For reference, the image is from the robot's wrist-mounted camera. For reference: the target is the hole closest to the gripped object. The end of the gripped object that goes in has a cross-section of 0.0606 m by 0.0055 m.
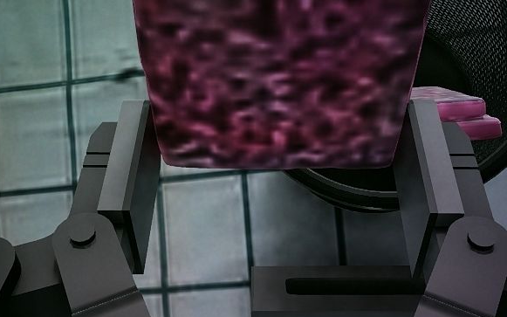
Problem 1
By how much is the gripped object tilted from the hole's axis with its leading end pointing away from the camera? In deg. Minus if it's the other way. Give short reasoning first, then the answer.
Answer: Leading end at (277, 164)
30 mm back along its center line: (278, 79)
If it were straight, that would be at (277, 79)
The difference has a component of 0.4 px towards the camera
At about 3.07 px/mm, that's 0.4 / 3.07 = 0.1 mm
Its back end leans asin(0.1 / 30) = 0° that way
=> 0
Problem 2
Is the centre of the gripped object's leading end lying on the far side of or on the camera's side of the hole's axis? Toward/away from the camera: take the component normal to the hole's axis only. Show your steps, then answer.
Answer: Leading end at (277, 164), hole at (377, 286)
Gap along the axis ≈ 66.4 mm
Pushed straight in, it lands at (277, 291)
Its miss has a component of 19.0 px towards the camera
Scale that way ≈ 2.6 px/mm
Offset = 19.0 / 2.6 = 7.3 mm
=> Camera's side
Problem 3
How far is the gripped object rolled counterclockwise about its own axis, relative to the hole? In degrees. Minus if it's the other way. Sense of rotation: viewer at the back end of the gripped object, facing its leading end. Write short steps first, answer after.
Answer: Across its leading end, its midline runs from (168, 164) to (388, 164)
Matched to the hole, that would run from (168, 165) to (388, 163)
So it's rolled about 1° clockwise
=> -1
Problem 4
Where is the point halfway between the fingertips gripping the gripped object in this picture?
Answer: (276, 132)
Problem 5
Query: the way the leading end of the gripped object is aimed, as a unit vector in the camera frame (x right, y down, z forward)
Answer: [0.05, 0.63, 0.78]
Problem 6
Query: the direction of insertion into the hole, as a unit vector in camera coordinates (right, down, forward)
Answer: [0.06, 0.63, 0.77]
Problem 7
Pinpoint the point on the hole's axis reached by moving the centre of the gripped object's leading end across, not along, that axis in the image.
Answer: (407, 157)
